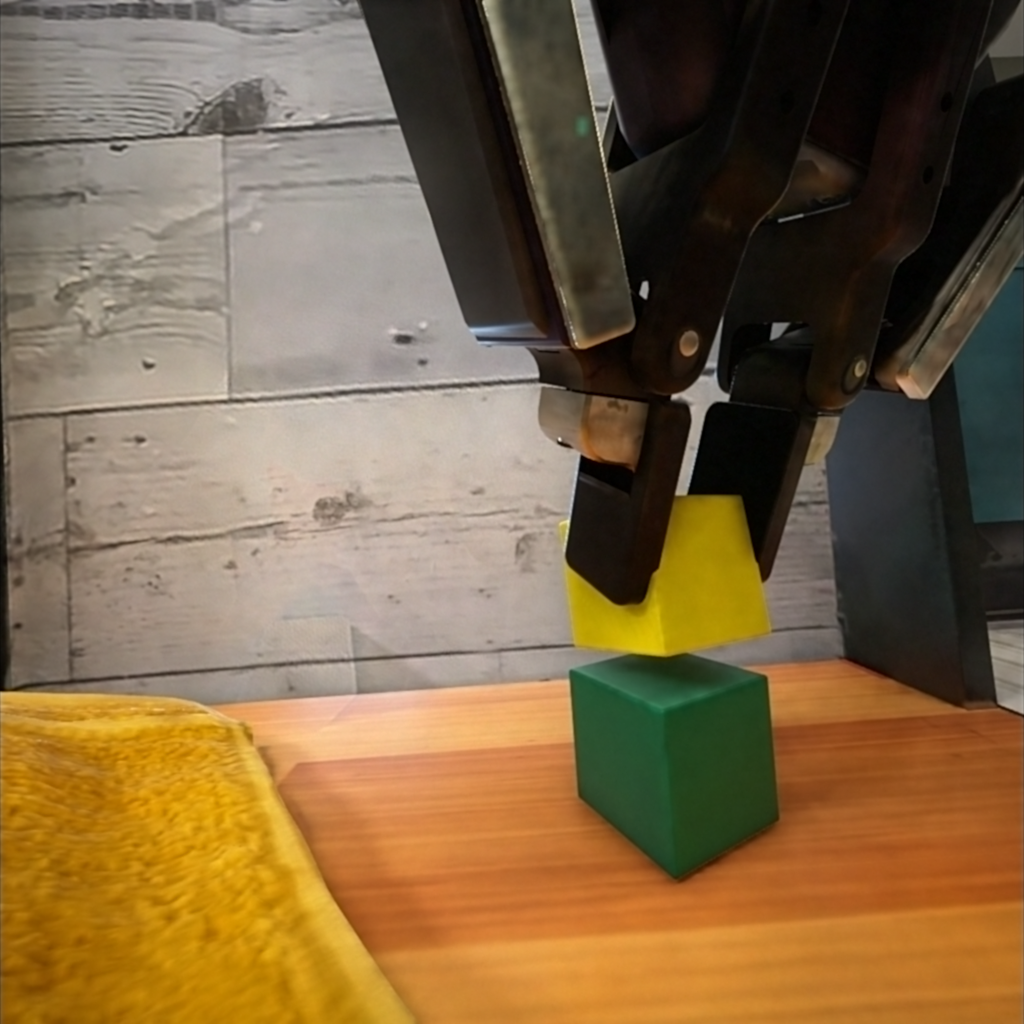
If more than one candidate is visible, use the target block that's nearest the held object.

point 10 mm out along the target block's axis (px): (658, 624)
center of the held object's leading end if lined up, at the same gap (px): (659, 643)
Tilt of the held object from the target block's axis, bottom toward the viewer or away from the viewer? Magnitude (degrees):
toward, 8°
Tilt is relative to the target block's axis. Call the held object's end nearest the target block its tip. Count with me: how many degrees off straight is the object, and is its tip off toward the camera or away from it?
8 degrees, toward the camera.
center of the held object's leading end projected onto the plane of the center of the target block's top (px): (669, 669)
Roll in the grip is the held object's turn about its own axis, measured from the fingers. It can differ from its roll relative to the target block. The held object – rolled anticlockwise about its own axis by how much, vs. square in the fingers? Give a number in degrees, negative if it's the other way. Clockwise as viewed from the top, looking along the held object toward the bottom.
+1
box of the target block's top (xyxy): [566, 644, 770, 711]
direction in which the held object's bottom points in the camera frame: [0.10, 0.98, -0.17]
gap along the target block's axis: 6 mm
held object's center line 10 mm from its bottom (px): (659, 594)
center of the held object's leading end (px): (667, 641)
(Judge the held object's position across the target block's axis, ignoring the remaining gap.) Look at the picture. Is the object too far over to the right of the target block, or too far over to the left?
right
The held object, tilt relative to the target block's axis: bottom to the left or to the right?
right
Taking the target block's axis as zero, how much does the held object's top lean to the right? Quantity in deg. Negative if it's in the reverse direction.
-4
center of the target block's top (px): (661, 671)
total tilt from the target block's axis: 9°
